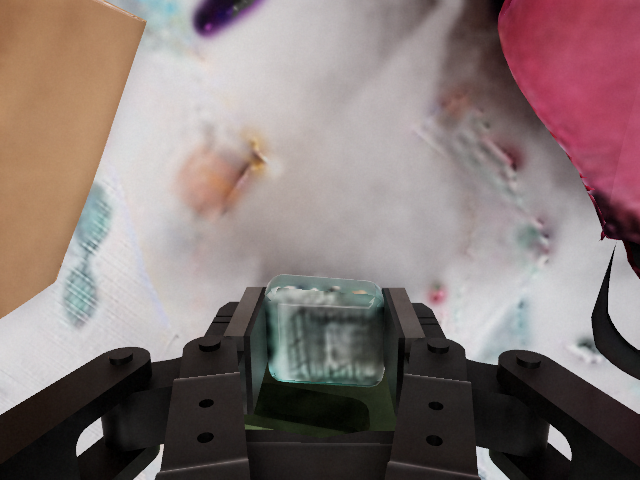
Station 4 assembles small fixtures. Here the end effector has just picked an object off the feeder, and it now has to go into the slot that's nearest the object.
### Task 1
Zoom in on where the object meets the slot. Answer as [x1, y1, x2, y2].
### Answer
[210, 240, 450, 480]
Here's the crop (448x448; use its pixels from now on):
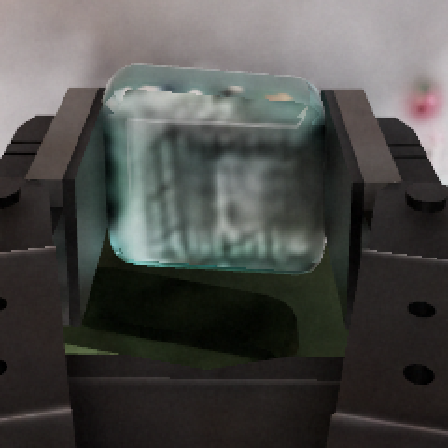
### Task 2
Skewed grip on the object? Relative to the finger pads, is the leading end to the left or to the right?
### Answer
left
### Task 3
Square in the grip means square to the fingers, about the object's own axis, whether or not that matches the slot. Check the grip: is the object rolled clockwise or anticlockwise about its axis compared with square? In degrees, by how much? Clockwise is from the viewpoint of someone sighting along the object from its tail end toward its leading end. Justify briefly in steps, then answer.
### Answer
Across its leading end, its midline runs from (119, 247) to (312, 260)
Square in the fingers, that would run from (119, 248) to (312, 259)
So it's rolled about 0°
Final answer: 0°
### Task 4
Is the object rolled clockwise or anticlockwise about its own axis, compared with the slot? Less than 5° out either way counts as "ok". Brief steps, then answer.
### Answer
Across its leading end, its midline runs from (119, 247) to (312, 260)
Matched to the slot, that would run from (119, 247) to (312, 261)
So it's rolled about 1° anticlockwise
Final answer: ok
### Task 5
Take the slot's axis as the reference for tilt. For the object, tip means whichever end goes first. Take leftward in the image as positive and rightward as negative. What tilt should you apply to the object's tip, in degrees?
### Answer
7°
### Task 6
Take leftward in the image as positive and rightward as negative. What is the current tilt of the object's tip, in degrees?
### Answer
-7°
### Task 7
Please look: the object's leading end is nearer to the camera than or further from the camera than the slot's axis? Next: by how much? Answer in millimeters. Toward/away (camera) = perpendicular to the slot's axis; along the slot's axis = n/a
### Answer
8.0 mm further
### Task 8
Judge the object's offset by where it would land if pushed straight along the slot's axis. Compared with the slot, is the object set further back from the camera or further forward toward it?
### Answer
Further back
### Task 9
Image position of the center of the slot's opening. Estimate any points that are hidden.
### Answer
(185, 311)
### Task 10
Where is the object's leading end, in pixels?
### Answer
(215, 254)
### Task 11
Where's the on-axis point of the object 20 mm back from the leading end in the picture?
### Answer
(222, 145)
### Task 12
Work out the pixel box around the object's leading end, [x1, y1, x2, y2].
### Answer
[114, 227, 315, 282]
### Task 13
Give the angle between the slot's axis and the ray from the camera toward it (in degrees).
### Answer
56
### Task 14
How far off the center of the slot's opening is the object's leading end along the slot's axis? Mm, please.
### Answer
6.8 mm
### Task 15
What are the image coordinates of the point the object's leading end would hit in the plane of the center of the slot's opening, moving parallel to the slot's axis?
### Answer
(208, 288)
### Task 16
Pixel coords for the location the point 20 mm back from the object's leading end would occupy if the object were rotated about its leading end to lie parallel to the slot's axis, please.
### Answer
(237, 147)
